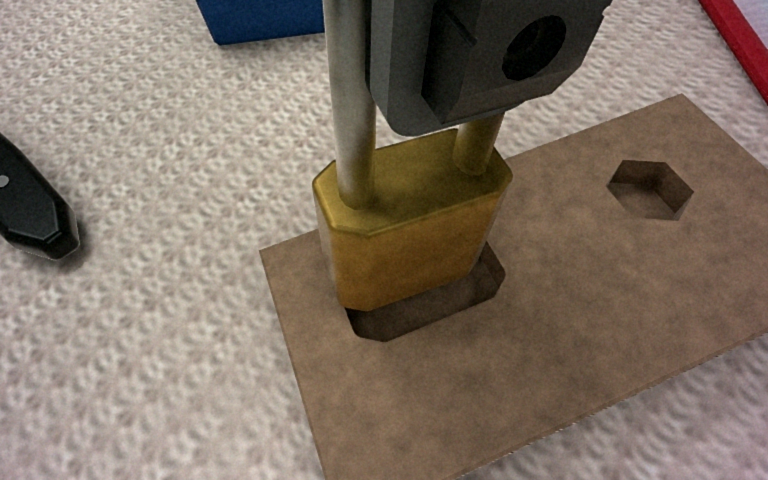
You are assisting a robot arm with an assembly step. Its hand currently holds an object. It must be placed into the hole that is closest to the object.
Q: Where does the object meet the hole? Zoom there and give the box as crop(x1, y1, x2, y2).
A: crop(210, 70, 550, 410)
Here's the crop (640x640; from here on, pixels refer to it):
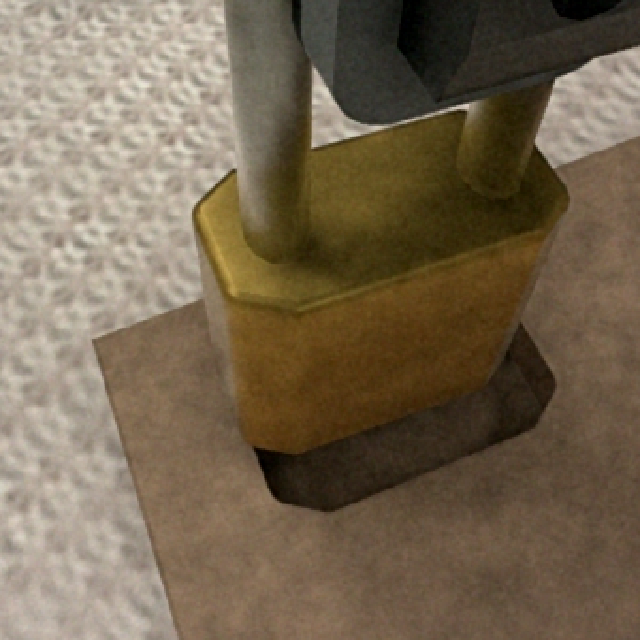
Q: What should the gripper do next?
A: Tilt the object's rear end 6 degrees to the left, pivoting on its lower end. Shift the object 4.3 mm to the right and 3.7 mm nearer to the camera. Then guide it straight in.
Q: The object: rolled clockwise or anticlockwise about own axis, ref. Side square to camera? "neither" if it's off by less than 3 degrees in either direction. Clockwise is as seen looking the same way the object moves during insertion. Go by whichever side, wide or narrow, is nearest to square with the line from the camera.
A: Anticlockwise
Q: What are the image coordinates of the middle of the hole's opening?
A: (397, 395)
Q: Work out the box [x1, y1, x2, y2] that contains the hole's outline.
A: [243, 296, 555, 509]
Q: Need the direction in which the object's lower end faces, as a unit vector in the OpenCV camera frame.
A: [-0.03, 0.53, 0.85]
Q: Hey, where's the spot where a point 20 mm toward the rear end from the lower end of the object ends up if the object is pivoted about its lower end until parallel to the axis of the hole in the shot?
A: (354, 275)
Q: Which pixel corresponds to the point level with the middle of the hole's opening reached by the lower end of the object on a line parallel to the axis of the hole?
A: (362, 371)
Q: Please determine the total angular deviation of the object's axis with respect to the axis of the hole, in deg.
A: 6
